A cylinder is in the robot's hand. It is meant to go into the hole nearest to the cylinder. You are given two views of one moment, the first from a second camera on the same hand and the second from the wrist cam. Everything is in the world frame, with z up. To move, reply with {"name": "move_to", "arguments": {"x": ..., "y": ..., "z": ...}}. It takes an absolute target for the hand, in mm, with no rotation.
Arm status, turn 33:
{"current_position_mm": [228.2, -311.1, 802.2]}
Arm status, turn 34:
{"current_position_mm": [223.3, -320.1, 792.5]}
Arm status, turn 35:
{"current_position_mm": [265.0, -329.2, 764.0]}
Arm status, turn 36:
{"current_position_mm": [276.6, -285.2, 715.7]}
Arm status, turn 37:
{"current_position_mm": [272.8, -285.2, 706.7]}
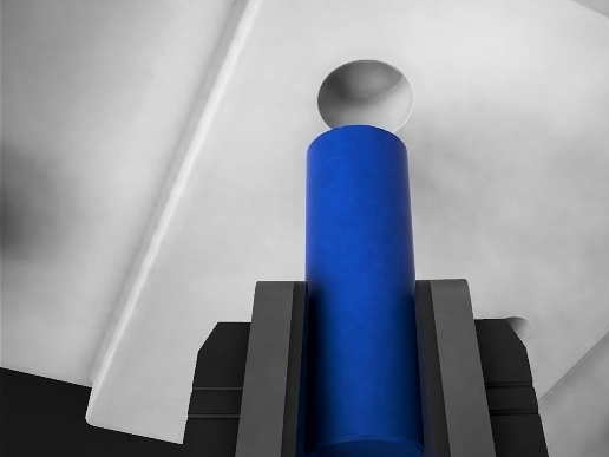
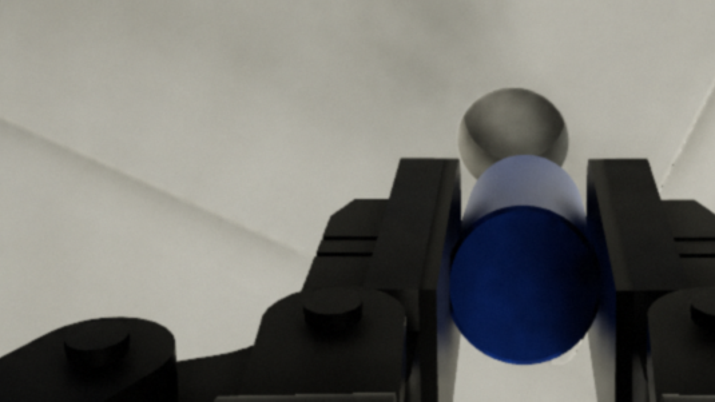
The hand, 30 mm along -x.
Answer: {"name": "move_to", "arguments": {"x": 242.8, "y": -285.2, "z": 706.7}}
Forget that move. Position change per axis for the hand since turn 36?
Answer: [-3.8, 0.0, -9.0]
